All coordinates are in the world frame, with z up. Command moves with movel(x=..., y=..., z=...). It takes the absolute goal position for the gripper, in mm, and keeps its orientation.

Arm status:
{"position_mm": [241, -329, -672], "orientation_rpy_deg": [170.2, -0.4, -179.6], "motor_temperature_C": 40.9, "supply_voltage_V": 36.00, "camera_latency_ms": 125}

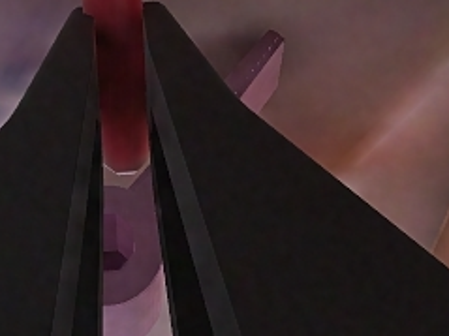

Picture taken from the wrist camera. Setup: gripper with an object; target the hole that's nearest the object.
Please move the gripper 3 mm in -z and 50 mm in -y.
movel(x=241, y=-379, z=-675)
